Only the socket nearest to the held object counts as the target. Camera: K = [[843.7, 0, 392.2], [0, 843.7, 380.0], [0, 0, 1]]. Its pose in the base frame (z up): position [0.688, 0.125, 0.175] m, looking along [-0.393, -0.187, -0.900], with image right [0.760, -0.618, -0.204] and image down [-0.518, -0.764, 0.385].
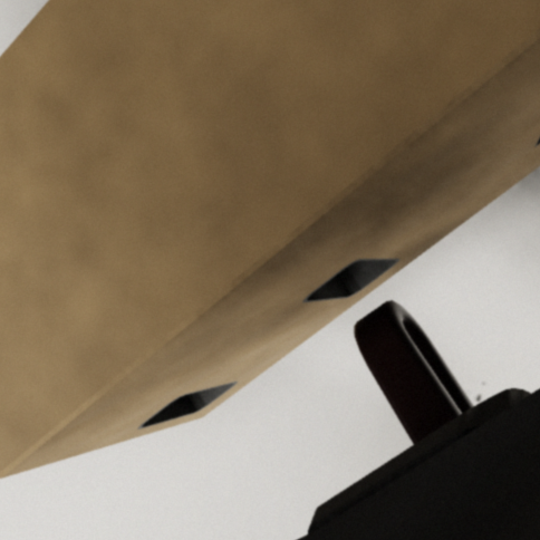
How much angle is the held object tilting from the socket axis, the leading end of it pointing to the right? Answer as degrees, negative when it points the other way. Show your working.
Leading end at (373, 310)
10 mm back along its center line: (405, 361)
If it were straight, that would be at (405, 361)
The difference has a component of 0.2 px to the left
At about 6.13 px/mm, that's 0.2 / 6.13 = 0.0 mm
Its tail end leans asin(0.0 / 10) = 0° that way
So: 0
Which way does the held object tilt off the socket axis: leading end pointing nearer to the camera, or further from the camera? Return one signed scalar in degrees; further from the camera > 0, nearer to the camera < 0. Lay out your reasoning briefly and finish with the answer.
If it were straight, the held object would be seen about 80° from end-on
It's seen about 79° from end-on
Its tail end leans 80 - 79 = 1° nearer to the camera, so its leading end points further from the camera
So: 1
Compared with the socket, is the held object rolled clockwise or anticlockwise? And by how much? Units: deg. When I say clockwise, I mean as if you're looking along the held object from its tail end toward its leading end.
8 degrees clockwise
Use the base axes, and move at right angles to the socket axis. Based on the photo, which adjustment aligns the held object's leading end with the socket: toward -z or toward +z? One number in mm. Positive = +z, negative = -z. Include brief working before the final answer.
Move to the right ≈ -0.2 mm, along [0.93, -0.11, -0.36]
Move further from the camera ≈ 2.0 mm, along [-0.37, -0.28, -0.89]
z: -0.2 × -0.36 + 2.0 × -0.89 = -1.7 mm
So: -1.7
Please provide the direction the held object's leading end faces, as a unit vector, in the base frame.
[0.00, 0.95, -0.32]
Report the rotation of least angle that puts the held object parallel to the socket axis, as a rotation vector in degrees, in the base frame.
[1, 0, 0]
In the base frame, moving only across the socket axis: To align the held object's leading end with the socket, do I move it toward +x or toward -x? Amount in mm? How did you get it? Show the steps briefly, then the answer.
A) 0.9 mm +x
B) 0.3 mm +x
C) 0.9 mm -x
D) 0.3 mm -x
Move to the right ≈ -0.2 mm, along [0.93, -0.11, -0.36]
Move further from the camera ≈ 2.0 mm, along [-0.37, -0.28, -0.89]
x: -0.2 × 0.93 + 2.0 × -0.37 = -0.9 mm
So: C
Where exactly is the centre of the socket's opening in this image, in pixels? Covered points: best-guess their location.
(353, 279)
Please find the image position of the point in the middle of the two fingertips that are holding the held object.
(494, 485)
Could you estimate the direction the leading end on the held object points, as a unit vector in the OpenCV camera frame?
[-0.52, -0.84, 0.11]
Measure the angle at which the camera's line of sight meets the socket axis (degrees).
78
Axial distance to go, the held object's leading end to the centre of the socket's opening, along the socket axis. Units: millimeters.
6.5 mm
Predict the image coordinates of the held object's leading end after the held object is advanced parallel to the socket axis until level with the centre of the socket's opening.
(352, 277)
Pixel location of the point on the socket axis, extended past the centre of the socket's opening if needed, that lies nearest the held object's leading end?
(373, 312)
